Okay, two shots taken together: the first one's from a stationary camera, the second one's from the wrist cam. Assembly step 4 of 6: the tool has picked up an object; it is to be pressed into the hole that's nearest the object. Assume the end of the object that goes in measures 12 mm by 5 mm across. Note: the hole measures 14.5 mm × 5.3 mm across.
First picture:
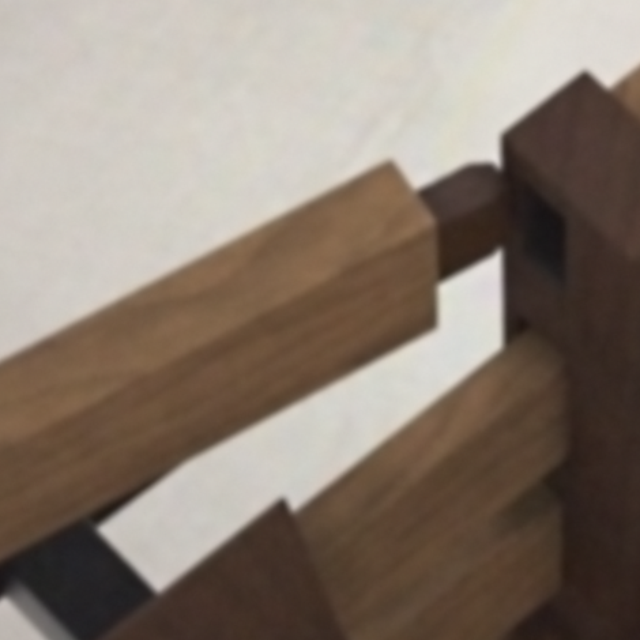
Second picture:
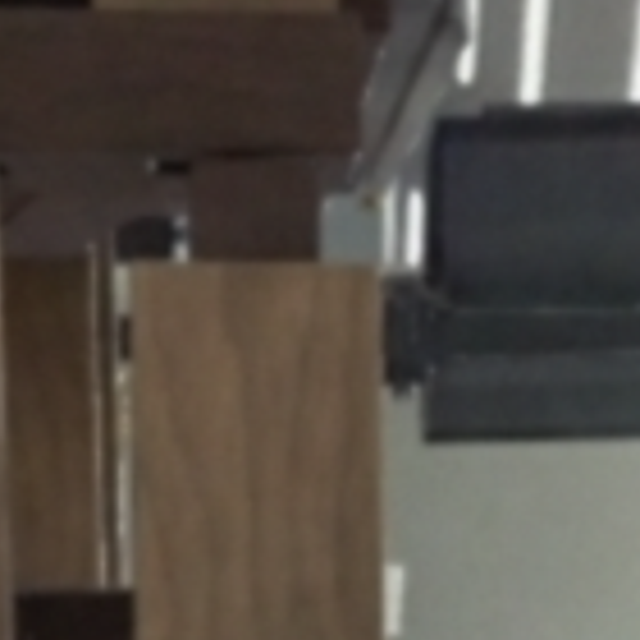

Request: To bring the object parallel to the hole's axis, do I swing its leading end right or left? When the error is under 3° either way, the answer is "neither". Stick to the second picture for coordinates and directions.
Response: neither
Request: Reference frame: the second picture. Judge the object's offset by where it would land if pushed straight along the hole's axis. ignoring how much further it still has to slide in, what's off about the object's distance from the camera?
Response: it's too close
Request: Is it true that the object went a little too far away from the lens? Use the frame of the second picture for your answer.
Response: No
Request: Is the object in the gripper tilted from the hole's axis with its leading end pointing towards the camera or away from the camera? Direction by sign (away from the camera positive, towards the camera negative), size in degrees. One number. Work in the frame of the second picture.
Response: 10.7
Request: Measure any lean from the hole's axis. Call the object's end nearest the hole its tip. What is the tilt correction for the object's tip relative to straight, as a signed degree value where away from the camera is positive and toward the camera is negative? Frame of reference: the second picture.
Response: -10.7°
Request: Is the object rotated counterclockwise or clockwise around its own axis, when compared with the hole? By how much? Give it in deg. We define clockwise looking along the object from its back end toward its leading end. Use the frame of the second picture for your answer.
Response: counterclockwise, 0.1°
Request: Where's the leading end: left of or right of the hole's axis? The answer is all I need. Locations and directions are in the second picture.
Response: right
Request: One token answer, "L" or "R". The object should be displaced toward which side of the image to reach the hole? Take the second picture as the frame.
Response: L
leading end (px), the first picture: [502, 198]
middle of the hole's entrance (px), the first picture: [543, 237]
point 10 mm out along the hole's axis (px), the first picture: [470, 294]
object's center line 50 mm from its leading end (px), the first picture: [73, 423]
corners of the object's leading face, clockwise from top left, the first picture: [491, 154], [513, 185], [513, 241], [491, 210]
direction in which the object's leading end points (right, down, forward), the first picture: [0.85, -0.45, 0.26]
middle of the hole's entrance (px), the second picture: [232, 168]
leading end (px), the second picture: [252, 164]
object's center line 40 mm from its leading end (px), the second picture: [259, 607]
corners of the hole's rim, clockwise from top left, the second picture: [153, 161], [311, 162], [307, 175], [155, 174]
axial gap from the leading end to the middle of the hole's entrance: 0.7 mm
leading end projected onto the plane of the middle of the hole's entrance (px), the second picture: [252, 156]
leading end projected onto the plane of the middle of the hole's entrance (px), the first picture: [508, 194]
